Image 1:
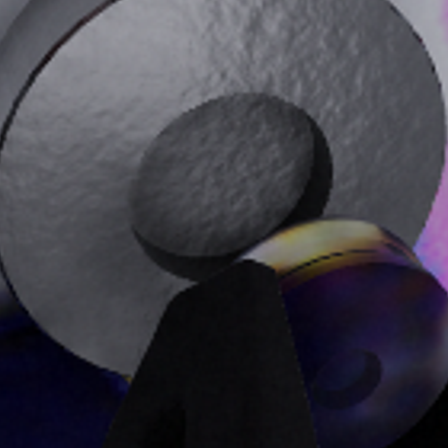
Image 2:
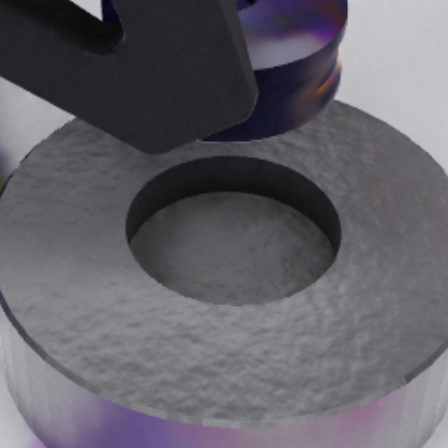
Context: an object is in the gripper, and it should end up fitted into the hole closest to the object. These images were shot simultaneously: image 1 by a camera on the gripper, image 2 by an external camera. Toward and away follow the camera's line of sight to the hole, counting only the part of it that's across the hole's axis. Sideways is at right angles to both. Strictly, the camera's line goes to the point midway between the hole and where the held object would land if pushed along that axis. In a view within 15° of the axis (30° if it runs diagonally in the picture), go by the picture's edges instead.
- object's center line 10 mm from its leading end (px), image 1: x=342, y=372
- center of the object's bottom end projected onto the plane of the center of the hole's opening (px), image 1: x=237, y=208
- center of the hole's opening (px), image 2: x=233, y=225

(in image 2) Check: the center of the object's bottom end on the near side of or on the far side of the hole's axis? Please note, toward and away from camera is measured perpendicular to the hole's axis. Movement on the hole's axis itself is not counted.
near side

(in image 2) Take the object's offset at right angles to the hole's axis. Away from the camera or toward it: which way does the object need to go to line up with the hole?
away
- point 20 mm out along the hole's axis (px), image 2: x=239, y=105
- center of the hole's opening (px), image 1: x=233, y=192
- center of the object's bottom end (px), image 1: x=309, y=318
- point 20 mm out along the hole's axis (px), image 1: x=288, y=274

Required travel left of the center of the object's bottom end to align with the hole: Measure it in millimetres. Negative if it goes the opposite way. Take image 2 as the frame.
-2.2

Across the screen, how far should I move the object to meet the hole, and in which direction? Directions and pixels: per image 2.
2.2 mm to the right
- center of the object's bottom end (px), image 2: x=221, y=75
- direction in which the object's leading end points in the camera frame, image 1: [-0.26, -0.47, 0.84]
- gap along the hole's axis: 25.5 mm
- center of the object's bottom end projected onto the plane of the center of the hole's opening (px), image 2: x=215, y=232
